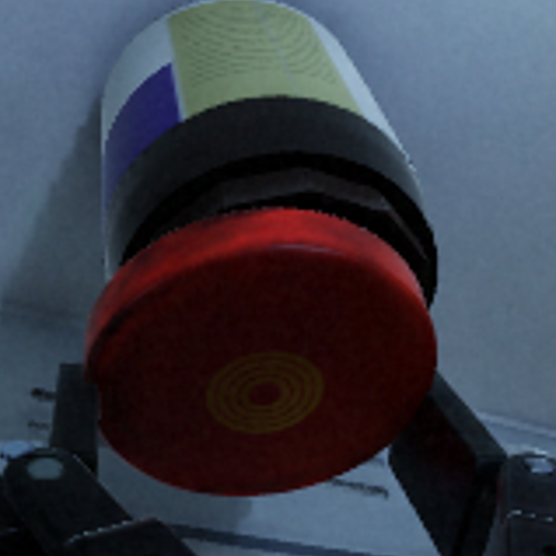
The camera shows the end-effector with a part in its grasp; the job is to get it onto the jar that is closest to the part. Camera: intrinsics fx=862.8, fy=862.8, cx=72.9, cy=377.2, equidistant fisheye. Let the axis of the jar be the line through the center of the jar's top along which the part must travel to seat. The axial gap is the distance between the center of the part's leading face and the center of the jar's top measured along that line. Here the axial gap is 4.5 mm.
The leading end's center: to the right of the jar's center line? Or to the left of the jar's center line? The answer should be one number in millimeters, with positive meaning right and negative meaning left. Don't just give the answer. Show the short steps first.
Leading end at [257, 350], jar at [286, 322]
Gap along the axis ≈ 4.5 mm
Pushed straight on, it lands at [254, 333]
Its miss has a component of 33.8 px left
Scale that way ≈ 5.32 px/mm
Offset = 33.8 / 5.32 = 6.4 mm
So: -6.4

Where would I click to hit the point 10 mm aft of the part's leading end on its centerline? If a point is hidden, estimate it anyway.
[264, 389]

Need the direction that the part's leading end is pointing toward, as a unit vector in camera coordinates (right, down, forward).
[0.02, -0.72, 0.69]

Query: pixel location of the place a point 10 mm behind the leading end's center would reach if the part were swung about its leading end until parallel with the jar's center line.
[264, 388]
